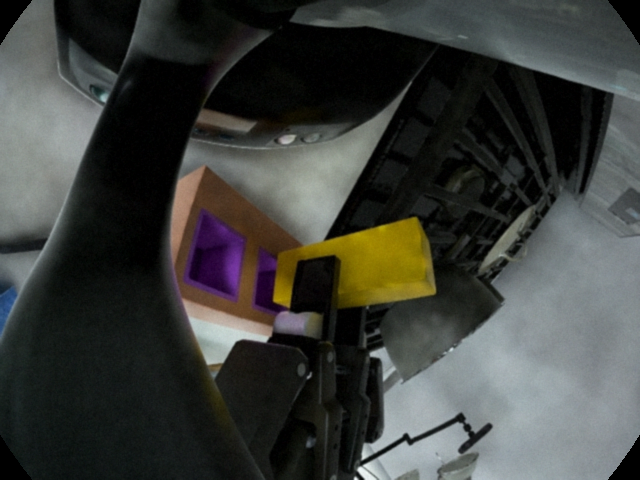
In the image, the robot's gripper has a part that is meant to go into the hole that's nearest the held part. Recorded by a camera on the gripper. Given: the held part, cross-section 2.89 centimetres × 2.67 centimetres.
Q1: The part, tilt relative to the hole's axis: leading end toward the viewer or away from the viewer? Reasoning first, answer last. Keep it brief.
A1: If it were straight, the part would be seen about 57° from end-on
It's seen about 52° from end-on
Its back end leans 57 - 52 = 5° toward the viewer, so its leading end points away from the viewer
Final answer: Away
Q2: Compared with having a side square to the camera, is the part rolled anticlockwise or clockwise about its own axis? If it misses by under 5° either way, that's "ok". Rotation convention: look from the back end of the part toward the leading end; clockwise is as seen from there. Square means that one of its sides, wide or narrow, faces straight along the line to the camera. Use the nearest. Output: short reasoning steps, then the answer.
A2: Across its leading end, its midline runs from (287, 307) to (292, 261)
Square to the camera, that would run from (294, 308) to (285, 259)
So it's rolled about 23° clockwise
Final answer: Clockwise
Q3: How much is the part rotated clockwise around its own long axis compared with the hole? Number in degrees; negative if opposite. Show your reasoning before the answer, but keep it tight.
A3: Across its leading end, its midline runs from (287, 307) to (292, 261)
Matched to the hole, that would run from (288, 308) to (291, 260)
So it's rolled about 1° clockwise
Final answer: 1
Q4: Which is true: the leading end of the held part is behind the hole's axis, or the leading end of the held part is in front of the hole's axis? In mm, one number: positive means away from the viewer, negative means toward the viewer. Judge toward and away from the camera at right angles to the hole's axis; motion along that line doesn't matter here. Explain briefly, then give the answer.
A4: Leading end at (290, 283), hole at (273, 284)
Gap along the axis ≈ 7.5 mm
Pushed straight in, it lands at (279, 284)
Its miss has a component of 6.1 px away from the viewer
Scale that way ≈ 0.99 px/mm
Offset = 6.1 / 0.99 = 6.2 mm
Final answer: 6.2
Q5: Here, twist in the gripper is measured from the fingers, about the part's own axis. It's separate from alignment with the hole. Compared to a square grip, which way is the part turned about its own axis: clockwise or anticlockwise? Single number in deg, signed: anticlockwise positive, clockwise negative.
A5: 1
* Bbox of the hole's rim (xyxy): [254, 251, 288, 314]
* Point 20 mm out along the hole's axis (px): (303, 280)
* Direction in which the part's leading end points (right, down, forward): [-0.84, 0.23, 0.49]
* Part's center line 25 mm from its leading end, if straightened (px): (329, 278)
